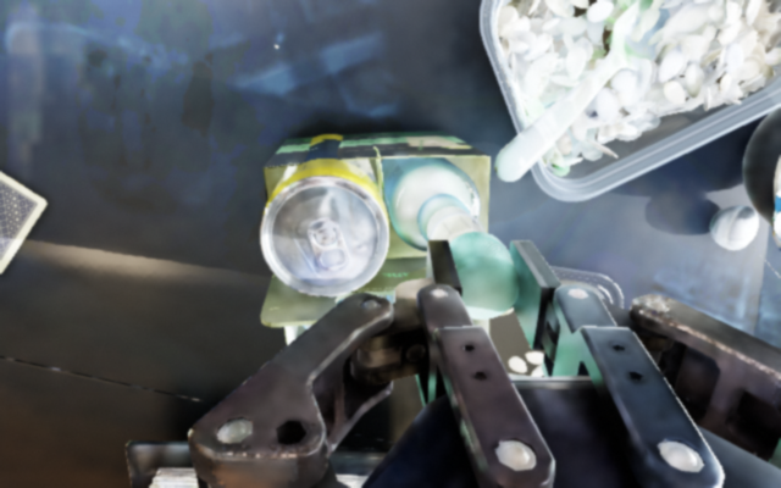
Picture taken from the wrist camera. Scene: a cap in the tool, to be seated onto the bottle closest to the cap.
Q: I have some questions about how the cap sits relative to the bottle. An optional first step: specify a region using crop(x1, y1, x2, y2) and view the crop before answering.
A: crop(410, 200, 540, 330)
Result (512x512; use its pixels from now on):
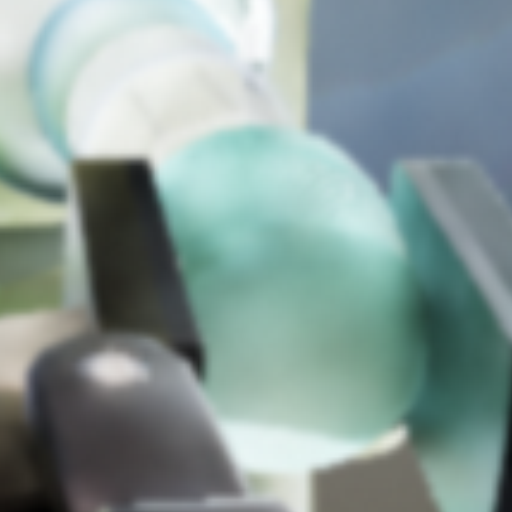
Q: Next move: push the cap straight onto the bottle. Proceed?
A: No. Tilt the cap's rear end 6° right and 5° up in the image, pivoting on its leading end. Then guide it straight on.
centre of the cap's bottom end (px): (250, 244)
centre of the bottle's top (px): (223, 207)
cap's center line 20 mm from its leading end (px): (288, 349)
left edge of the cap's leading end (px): (120, 243)
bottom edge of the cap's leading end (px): (241, 358)
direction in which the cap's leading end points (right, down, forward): [0.00, -0.42, 0.91]
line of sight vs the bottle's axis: 25°
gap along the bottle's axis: 10.6 mm
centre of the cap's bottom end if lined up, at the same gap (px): (251, 246)
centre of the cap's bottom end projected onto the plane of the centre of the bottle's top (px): (222, 205)
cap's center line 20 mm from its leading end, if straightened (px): (313, 330)
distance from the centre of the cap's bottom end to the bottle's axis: 0.3 mm
